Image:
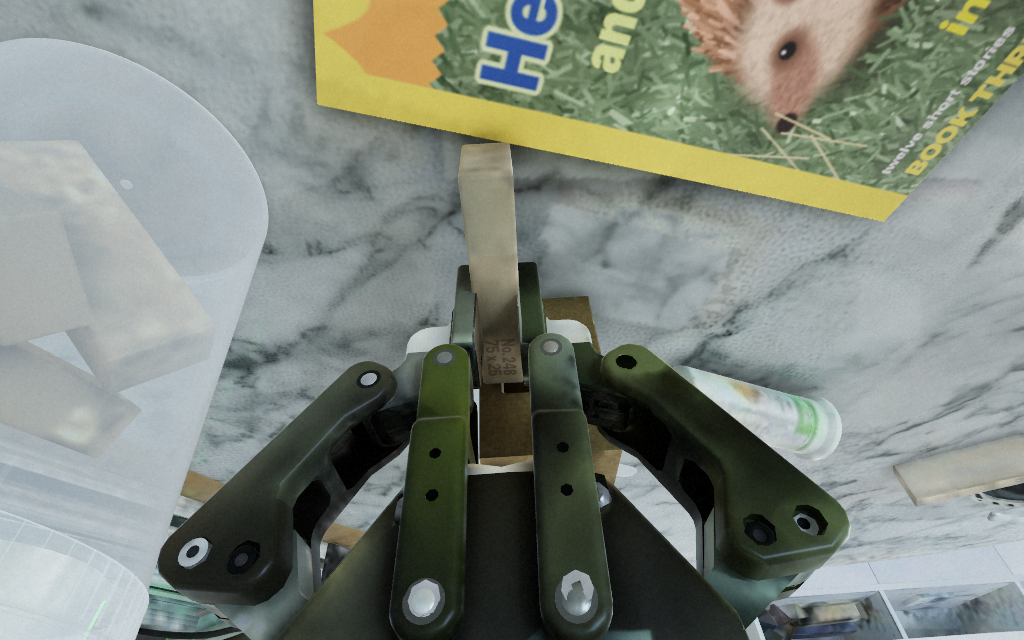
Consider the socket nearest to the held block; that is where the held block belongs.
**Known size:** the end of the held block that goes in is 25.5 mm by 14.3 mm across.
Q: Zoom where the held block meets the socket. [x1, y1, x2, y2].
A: [320, 130, 640, 450]
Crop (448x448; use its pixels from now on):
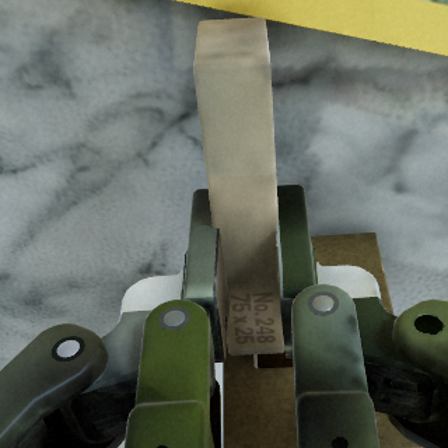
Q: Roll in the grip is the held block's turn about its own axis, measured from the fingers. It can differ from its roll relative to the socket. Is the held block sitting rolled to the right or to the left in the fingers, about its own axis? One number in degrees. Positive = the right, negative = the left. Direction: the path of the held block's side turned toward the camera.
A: 1
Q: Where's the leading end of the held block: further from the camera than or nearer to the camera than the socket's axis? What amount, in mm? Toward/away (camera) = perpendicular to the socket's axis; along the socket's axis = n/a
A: 0 mm
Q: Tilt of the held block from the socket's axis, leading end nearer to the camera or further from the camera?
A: Nearer
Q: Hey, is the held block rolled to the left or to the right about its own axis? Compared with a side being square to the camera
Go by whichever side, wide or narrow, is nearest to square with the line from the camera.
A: Left
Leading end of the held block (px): [255, 321]
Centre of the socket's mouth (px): [282, 326]
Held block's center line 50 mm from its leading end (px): [240, 153]
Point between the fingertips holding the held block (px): [251, 216]
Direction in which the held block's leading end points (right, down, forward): [0.05, 0.78, 0.62]
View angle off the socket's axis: 39°
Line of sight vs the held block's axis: 47°
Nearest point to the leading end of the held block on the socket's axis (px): [281, 320]
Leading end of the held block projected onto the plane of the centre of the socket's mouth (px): [256, 327]
